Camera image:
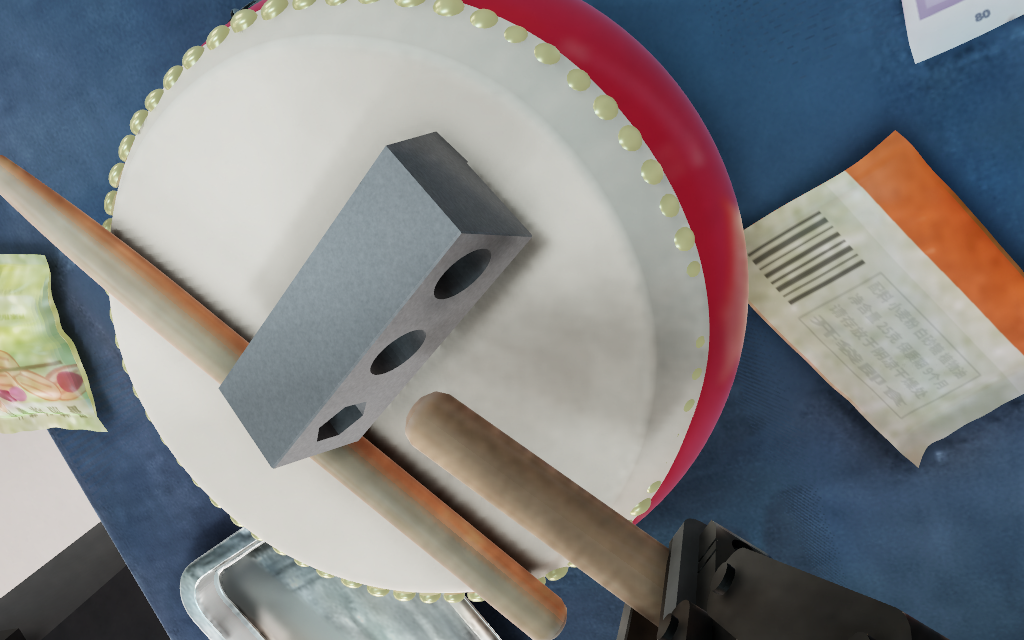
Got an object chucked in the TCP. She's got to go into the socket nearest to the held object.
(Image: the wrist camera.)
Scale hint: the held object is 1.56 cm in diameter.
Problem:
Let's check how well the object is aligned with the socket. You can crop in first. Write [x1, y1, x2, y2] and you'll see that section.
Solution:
[190, 240, 570, 620]
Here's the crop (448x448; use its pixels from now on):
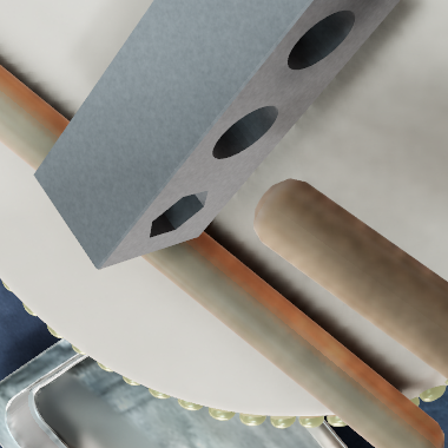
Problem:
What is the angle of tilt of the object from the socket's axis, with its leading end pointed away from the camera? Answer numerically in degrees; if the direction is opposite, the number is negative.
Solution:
0
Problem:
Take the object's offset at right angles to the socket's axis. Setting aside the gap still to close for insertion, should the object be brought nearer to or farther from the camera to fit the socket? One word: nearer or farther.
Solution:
farther
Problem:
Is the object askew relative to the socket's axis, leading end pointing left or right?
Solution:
left
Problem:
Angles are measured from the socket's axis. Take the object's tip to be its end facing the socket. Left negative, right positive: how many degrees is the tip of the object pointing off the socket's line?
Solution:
-16°
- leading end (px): (266, 199)
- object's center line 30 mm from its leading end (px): (380, 281)
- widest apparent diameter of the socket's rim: 80 px
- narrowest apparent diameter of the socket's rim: 28 px
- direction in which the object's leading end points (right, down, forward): [-0.81, -0.53, 0.23]
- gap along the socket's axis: 15.7 mm
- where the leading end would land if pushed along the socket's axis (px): (224, 144)
